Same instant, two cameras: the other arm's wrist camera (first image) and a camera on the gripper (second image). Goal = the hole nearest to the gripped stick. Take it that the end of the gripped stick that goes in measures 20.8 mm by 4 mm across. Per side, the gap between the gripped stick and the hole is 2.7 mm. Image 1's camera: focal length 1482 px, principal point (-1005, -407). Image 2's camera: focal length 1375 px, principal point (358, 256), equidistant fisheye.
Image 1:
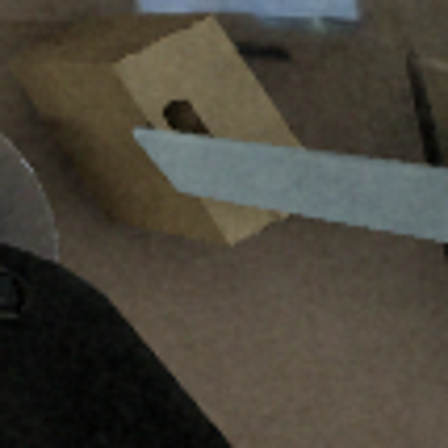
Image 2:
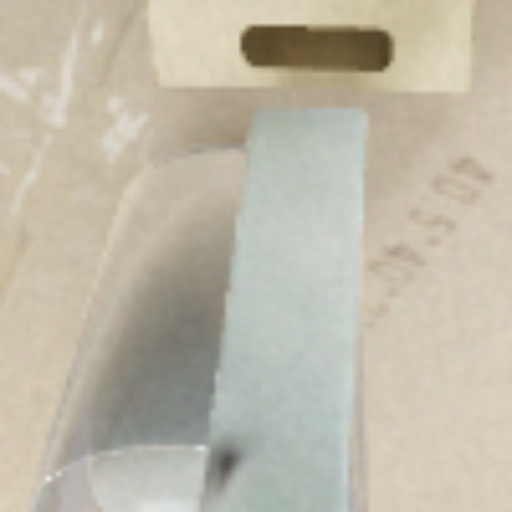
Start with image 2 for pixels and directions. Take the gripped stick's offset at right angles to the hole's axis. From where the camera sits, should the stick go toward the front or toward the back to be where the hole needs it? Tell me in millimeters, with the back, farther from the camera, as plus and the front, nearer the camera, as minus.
-14 mm

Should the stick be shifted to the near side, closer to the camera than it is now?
Yes

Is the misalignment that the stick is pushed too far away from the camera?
Yes

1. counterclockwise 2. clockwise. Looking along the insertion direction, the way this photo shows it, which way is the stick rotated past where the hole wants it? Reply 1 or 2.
1

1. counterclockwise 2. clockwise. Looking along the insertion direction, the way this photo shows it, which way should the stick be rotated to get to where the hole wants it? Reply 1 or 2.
2

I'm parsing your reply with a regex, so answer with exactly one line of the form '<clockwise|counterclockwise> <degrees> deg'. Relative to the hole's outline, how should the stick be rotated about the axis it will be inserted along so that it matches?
clockwise 6 deg
